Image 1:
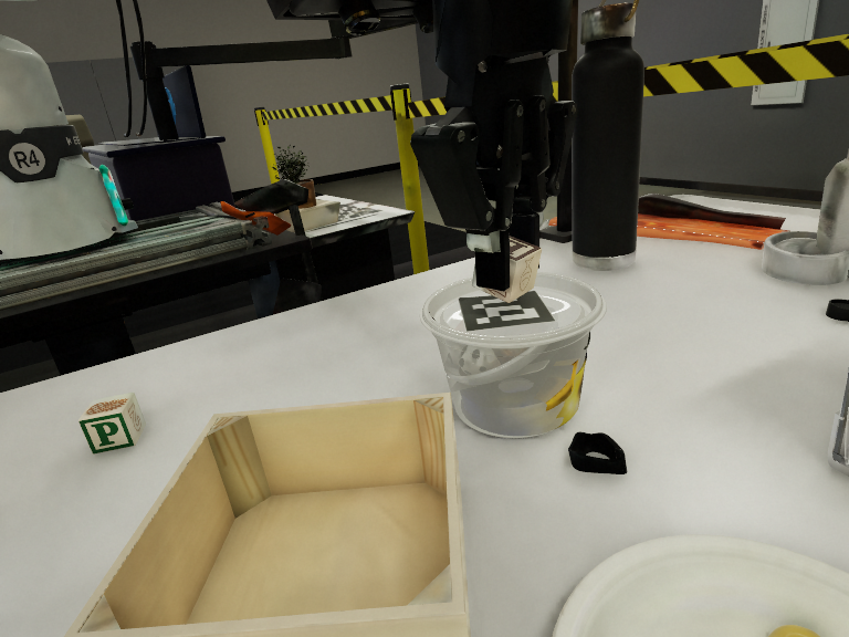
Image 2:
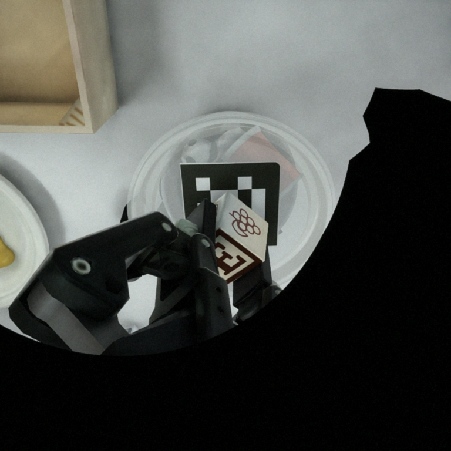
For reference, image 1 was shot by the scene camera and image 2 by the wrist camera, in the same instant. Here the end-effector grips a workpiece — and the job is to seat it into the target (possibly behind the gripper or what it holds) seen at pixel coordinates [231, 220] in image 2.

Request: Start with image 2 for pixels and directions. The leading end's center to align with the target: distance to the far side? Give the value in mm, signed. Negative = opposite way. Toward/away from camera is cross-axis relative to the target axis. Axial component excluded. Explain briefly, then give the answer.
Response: Image 2: leading end at (230, 221), target at (231, 220)
Image 1: leading end at (502, 287), target at (509, 299)
Let g be the gap along the axis, d the offset away from image 2's camera, and s the offset to the right in image 2
s ≈ -0.7 mm
In image 2 it looks 0.5 mm out along the axis: 0.49 g + 0.87 d = 0.5
In image 1 it looks 7.9 mm out along the axis: 0.93 g + 0.07 d + 0.36 s = 7.9
Solving: g = 9.1 mm, d = -4.6 mm
So: +4.6
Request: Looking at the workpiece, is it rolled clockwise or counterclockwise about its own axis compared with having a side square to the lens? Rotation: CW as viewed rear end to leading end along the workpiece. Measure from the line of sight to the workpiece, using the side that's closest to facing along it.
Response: Clockwise
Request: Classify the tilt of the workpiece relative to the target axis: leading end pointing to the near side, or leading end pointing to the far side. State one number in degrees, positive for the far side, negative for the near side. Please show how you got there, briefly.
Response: Leading end at (230, 221)
20 mm back along its center line: (225, 246)
If it were straight, that would be at (231, 240)
The difference has a component of 5.9 px to the far side
At about 1.67 px/mm, that's 5.9 / 1.67 = 3.5 mm
Its rear end leans asin(3.5 / 20) = 10° that way, so its leading end points to the near side
So: -10
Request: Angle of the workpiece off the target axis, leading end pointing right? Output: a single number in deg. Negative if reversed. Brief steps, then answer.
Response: Leading end at (230, 221)
20 mm back along its center line: (225, 246)
If it were straight, that would be at (231, 240)
The difference has a component of 6.7 px left
At about 1.98 px/mm, that's 6.7 / 1.98 = 3.4 mm
Its rear end leans asin(3.4 / 20) = 10° that way, so its leading end points right
So: +10
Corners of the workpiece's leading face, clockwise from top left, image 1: (471, 286), (496, 272), (533, 288), (508, 304)
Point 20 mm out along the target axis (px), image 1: (508, 270)
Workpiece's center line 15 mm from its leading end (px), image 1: (506, 267)
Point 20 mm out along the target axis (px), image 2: (232, 238)
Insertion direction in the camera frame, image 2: [-0.01, -0.50, 0.87]
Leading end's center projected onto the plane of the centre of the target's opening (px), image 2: (230, 213)
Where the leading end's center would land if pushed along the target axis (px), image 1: (503, 300)
